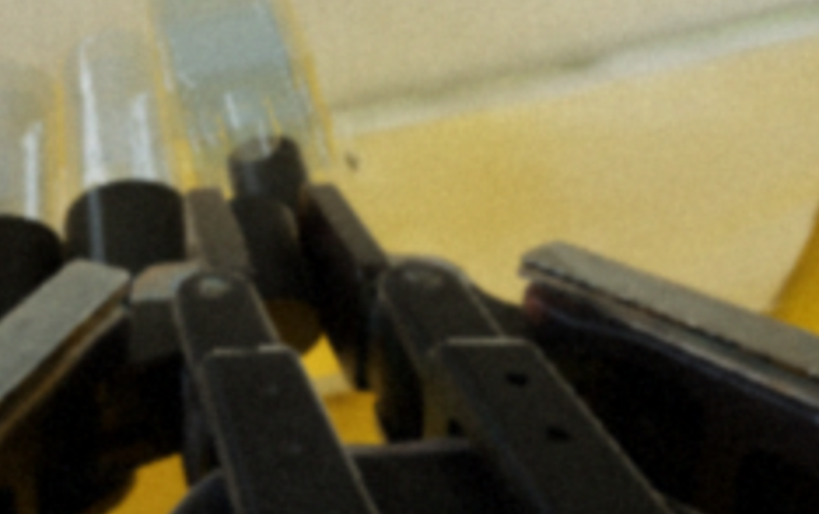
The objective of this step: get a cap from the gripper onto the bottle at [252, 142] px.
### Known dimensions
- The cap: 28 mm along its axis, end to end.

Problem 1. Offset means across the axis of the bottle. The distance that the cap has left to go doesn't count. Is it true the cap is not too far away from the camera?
No
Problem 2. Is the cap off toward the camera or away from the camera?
away from the camera
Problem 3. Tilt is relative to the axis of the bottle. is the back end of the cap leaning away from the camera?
no
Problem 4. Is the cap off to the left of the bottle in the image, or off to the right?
It's off to the left.
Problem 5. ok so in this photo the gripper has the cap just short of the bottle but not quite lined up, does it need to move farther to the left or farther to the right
farther to the right
